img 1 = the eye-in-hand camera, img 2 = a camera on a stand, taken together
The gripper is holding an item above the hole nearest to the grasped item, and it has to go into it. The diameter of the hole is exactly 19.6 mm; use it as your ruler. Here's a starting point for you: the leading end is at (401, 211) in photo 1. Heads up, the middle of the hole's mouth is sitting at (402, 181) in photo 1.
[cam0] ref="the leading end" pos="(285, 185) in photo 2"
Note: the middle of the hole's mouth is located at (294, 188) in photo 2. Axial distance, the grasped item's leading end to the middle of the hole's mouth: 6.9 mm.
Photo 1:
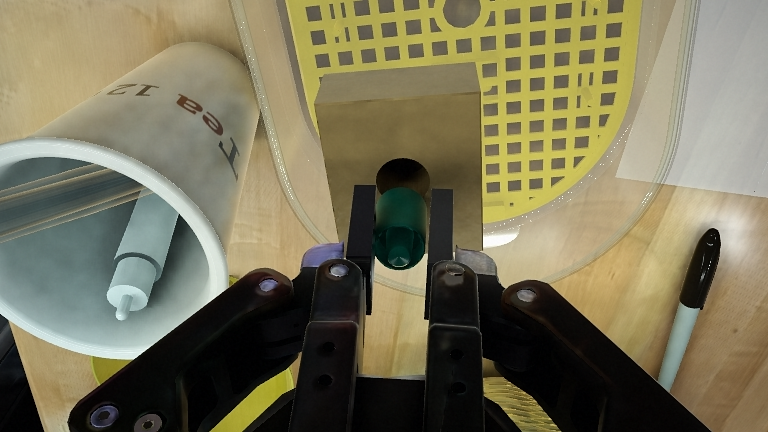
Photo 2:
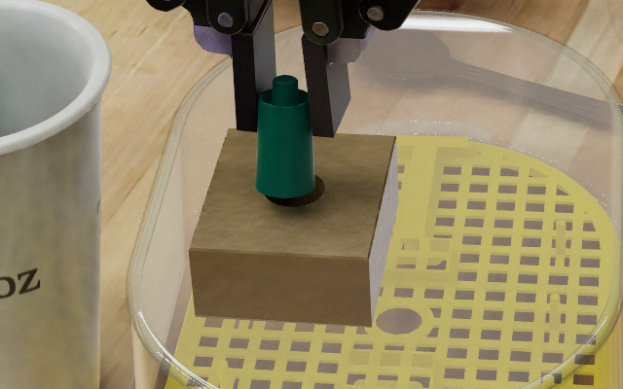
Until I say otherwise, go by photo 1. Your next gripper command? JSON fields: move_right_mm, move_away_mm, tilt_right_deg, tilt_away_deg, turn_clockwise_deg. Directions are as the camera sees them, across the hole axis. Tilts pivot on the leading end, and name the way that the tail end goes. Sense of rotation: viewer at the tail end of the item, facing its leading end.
{"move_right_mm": 0.1, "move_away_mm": -8.4, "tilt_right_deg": 0, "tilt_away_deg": 12, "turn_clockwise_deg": 0}
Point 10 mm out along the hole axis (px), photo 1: (402, 196)
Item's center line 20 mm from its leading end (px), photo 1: (400, 234)
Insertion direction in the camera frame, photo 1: [0.05, -0.57, 0.82]
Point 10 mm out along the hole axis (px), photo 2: (292, 162)
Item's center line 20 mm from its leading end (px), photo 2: (285, 127)
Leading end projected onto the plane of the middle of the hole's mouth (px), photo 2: (286, 203)
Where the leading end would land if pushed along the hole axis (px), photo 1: (401, 200)
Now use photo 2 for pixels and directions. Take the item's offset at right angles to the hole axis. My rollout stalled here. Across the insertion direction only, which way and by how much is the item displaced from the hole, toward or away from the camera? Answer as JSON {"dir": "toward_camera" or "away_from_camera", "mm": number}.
{"dir": "toward_camera", "mm": 7.9}
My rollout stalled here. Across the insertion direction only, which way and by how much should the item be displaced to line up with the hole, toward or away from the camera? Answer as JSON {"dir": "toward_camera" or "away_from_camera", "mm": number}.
{"dir": "away_from_camera", "mm": 7.9}
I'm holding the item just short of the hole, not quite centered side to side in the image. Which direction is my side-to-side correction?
Rightward.
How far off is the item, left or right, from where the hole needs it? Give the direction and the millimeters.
2.8 mm left
